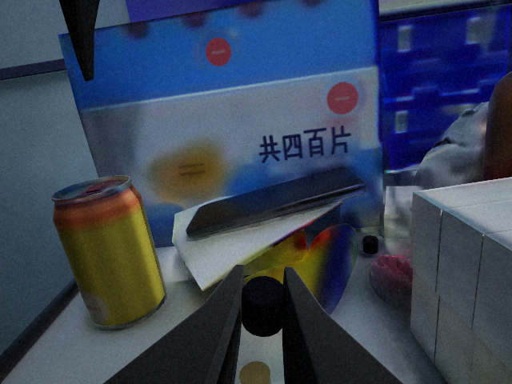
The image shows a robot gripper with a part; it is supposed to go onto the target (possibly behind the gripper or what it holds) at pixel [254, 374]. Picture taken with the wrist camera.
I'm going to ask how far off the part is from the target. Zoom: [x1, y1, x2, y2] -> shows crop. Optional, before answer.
[180, 204, 360, 384]
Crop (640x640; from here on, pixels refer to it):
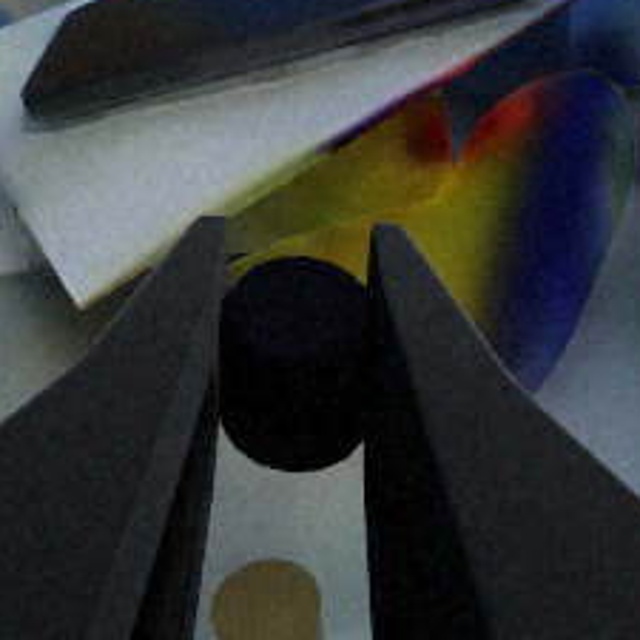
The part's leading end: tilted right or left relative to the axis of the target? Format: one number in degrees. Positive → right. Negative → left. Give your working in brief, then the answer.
Leading end at (294, 411)
10 mm back along its center line: (298, 335)
If it were straight, that would be at (280, 326)
The difference has a component of 15.1 px right
At about 10.49 px/mm, that's 15.1 / 10.49 = 1.4 mm
Its back end leans asin(1.4 / 10) = 8° that way, so its leading end points left
=> -8
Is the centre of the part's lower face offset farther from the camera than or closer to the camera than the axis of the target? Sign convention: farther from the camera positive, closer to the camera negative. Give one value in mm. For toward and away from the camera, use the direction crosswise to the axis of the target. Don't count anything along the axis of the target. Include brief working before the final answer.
Leading end at (294, 411), target at (265, 605)
Gap along the axis ≈ 21.1 mm
Pushed straight on, it lands at (321, 574)
Its miss has a component of 18.5 px farther from the camera
Scale that way ≈ 8.17 px/mm
Offset = 18.5 / 8.17 = 2.3 mm
=> 2.3
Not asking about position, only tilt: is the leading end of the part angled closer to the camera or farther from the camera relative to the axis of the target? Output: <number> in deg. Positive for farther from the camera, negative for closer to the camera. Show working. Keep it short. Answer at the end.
Leading end at (294, 411)
10 mm back along its center line: (298, 335)
If it were straight, that would be at (280, 326)
The difference has a component of 10.4 px closer to the camera
At about 6.63 px/mm, that's 10.4 / 6.63 = 1.6 mm
Its back end leans asin(1.6 / 10) = 9° that way, so its leading end points farther from the camera
=> 9
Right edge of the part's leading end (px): (369, 403)
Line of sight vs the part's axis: 41°
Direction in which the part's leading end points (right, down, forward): [-0.02, 0.89, 0.45]
